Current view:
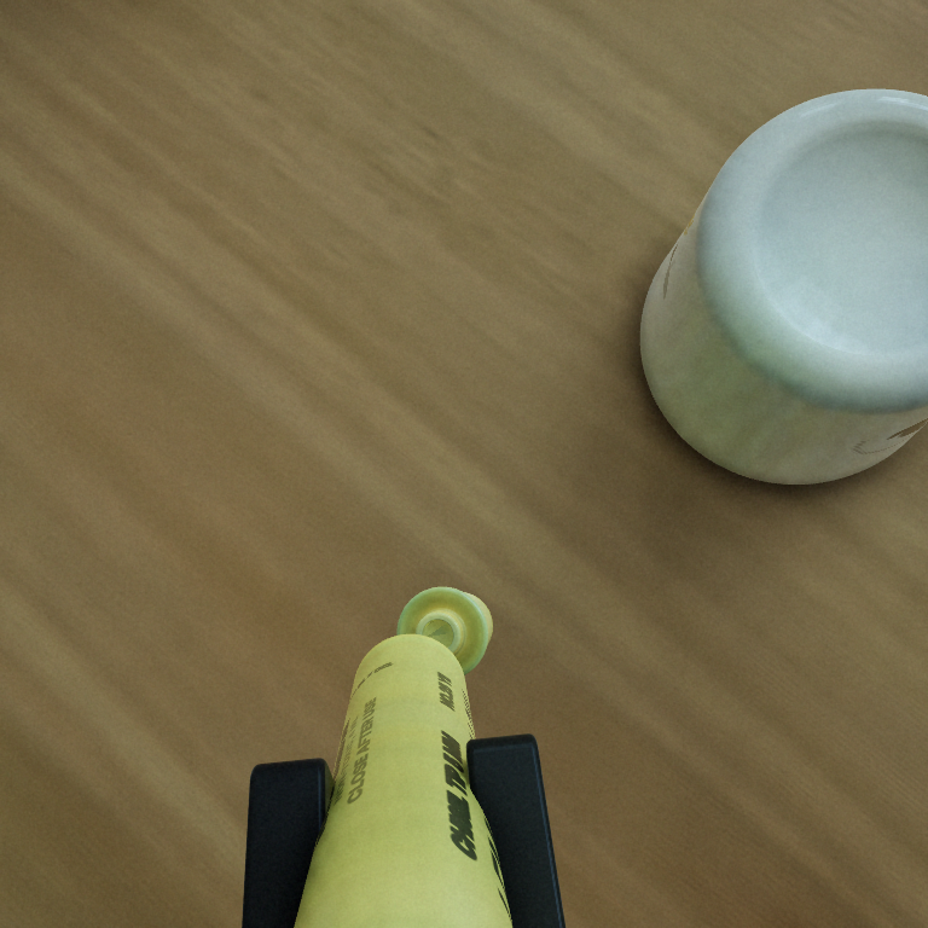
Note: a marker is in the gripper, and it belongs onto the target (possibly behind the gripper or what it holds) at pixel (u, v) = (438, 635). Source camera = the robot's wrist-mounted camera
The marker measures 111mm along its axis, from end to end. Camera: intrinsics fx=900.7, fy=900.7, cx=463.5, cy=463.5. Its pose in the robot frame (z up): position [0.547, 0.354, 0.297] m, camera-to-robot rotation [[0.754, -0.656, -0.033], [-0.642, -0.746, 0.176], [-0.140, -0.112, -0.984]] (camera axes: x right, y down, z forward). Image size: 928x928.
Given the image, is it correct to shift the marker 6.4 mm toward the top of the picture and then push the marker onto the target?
Not yet. Tilt the marker's rear end 11° to the left and 7° toward the top of the picture, pivoting on its leading end. Then make that move, and slide it straight on.
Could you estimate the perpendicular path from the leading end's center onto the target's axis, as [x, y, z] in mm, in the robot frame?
[4.1, 4.9, 0.0]
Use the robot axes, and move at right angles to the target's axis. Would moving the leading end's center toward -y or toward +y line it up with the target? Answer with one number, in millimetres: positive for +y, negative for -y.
4.9
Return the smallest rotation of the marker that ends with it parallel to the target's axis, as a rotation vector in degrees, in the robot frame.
[-12, -4, 0]
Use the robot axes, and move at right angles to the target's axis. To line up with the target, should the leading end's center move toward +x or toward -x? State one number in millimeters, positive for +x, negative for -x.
4.1
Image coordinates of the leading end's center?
[409, 687]
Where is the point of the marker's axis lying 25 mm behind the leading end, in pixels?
[408, 733]
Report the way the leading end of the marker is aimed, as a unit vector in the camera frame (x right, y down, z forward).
[-0.05, 0.00, 1.00]
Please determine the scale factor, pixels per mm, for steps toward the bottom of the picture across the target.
5.2
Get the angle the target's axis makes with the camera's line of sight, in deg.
11
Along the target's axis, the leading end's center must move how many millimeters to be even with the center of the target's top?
Unclear when looking along the axis: about 26 to 45 mm. A look from the side would help.
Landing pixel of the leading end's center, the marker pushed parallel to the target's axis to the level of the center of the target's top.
[438, 668]
